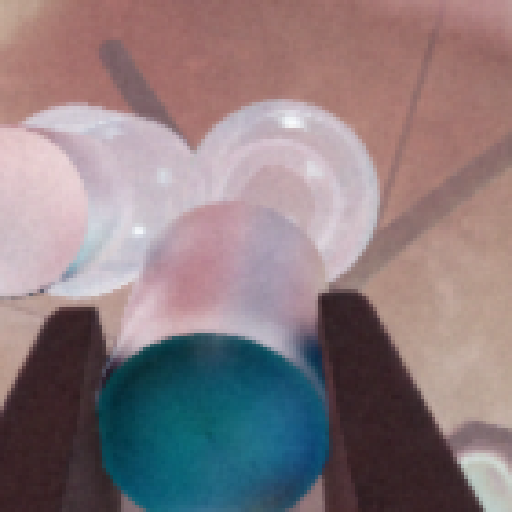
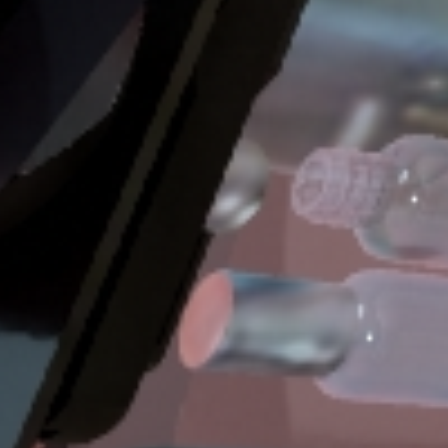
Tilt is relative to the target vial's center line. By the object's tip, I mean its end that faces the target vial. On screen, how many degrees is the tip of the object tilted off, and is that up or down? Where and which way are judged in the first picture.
20°, up

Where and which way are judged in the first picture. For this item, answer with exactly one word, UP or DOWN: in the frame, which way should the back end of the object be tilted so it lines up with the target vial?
UP

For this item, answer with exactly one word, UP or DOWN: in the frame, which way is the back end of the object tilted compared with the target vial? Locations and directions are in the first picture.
DOWN

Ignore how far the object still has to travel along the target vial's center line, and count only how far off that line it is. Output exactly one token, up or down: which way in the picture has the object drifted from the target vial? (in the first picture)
down

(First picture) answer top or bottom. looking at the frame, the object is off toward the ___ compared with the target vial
bottom

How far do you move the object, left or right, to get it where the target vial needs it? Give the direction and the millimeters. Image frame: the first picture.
3 mm right
